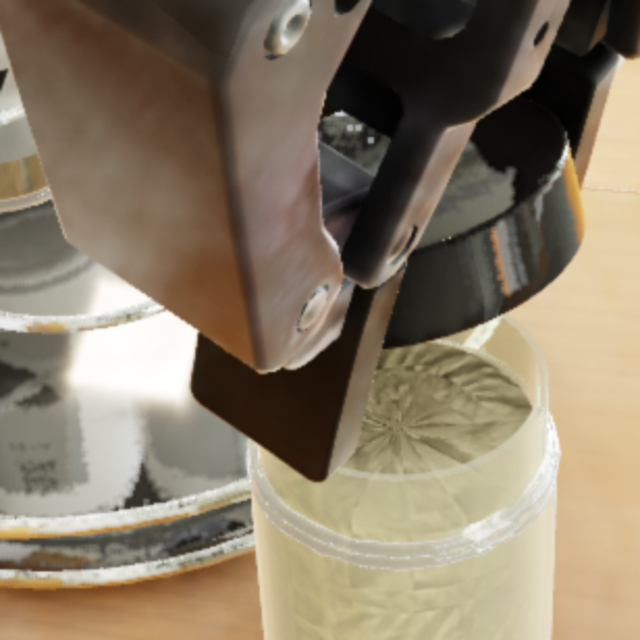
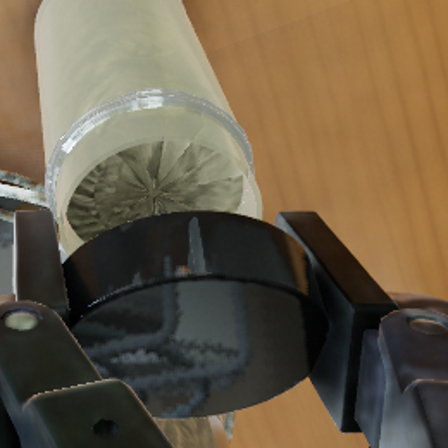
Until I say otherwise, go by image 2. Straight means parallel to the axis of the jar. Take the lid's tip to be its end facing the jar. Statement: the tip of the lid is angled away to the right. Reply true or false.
true
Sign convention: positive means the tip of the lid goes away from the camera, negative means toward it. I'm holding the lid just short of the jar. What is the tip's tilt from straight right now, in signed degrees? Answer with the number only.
-14
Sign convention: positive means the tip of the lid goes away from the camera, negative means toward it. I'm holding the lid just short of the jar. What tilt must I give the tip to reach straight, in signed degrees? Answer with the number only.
14
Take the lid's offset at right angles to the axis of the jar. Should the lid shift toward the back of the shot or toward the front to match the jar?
Toward the back
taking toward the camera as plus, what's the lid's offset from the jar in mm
+2.2 mm
